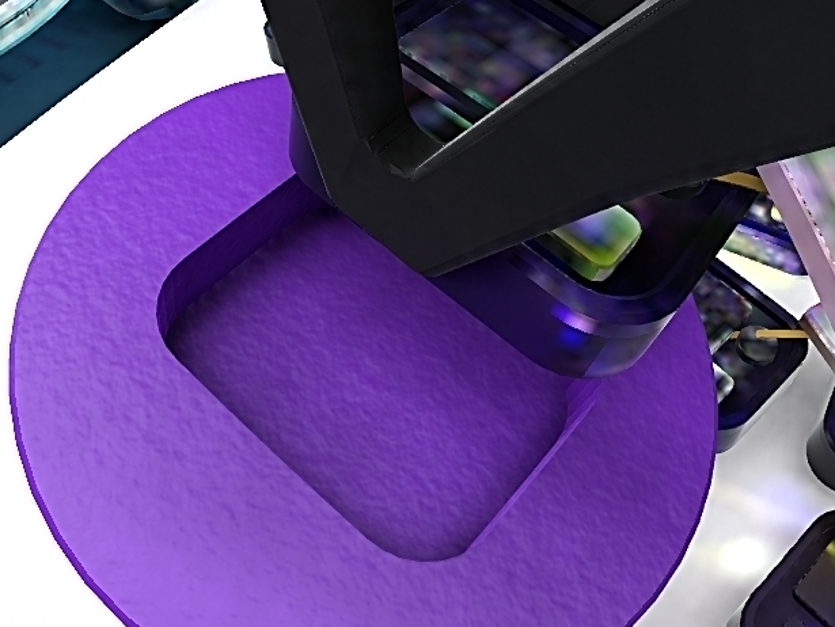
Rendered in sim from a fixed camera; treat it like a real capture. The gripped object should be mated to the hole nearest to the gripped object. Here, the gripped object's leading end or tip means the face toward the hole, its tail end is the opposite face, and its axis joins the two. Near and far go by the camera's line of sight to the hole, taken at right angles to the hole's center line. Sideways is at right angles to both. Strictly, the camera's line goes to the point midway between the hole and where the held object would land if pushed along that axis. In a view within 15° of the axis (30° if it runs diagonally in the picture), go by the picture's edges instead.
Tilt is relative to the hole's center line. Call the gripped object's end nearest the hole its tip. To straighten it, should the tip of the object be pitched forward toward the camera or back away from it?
The tip should be pitched back away from the camera.
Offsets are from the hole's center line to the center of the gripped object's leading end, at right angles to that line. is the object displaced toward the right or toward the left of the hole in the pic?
toward the right
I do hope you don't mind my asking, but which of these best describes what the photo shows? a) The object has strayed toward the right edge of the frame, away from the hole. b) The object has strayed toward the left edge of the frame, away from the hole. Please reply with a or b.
a
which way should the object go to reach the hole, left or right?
left
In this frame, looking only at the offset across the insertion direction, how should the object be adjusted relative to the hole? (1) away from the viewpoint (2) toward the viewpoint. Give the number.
2
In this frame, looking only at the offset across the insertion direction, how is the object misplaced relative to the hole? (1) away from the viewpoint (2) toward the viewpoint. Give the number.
1
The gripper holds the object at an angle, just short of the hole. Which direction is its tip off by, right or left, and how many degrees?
Right, 3 degrees
